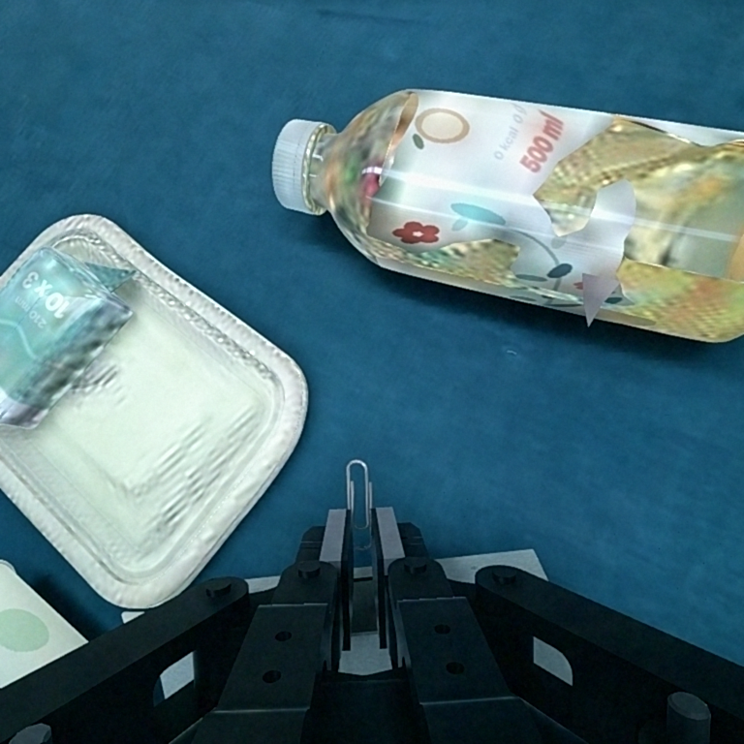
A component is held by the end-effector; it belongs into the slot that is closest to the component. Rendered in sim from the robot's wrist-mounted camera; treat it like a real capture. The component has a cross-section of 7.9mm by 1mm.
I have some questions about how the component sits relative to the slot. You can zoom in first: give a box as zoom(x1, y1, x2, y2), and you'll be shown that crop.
zoom(280, 410, 460, 590)
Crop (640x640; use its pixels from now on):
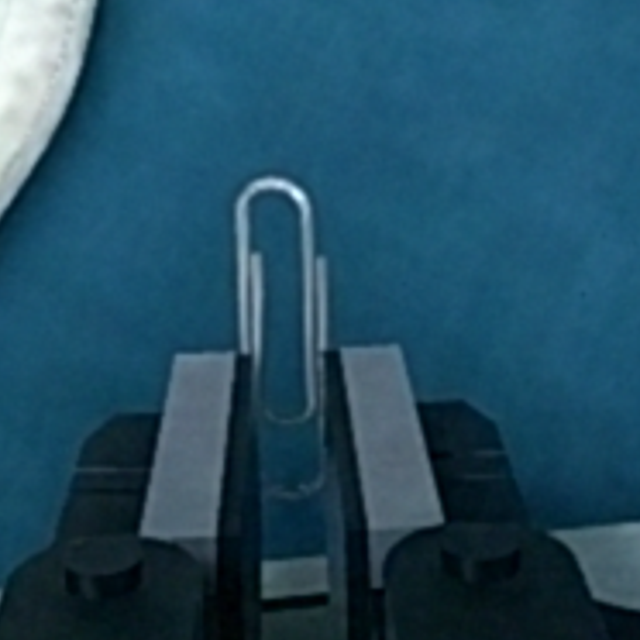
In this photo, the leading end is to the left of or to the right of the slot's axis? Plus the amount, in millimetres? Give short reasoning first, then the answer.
Leading end at (289, 499), slot at (280, 603)
Gap along the axis ≈ 11.6 mm
Pushed straight in, it lands at (311, 625)
Its miss has a component of 26.4 px to the right
Scale that way ≈ 11.32 px/mm
Offset = 26.4 / 11.32 = 2.3 mm
So: right, 2.3 mm
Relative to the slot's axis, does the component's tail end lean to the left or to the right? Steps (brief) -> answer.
Leading end at (289, 499)
20 mm back along its center line: (282, 275)
If it were straight, that would be at (251, 278)
The difference has a component of 30.7 px to the right
At about 11.69 px/mm, that's 30.7 / 11.69 = 2.6 mm
Its tail end leans asin(2.6 / 20) = 7° that way, so its leading end points to the left
So: right
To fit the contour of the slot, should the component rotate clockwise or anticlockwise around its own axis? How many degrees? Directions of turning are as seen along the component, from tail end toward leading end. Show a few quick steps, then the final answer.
Across its leading end, its midline runs from (255, 496) to (324, 503)
Matched to the slot, that would run from (254, 499) to (325, 500)
So it's rolled about 9° clockwise
So: anticlockwise, 9°
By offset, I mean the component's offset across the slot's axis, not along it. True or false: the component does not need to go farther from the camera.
False
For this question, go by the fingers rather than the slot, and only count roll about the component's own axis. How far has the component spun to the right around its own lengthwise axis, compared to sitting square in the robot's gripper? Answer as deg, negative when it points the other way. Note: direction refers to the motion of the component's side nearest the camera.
-17
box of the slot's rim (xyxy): [228, 591, 332, 616]
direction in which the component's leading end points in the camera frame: [0.03, 1.00, 0.09]
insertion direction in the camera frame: [0.16, 0.98, 0.09]
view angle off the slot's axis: 63°
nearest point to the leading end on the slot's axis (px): (259, 481)
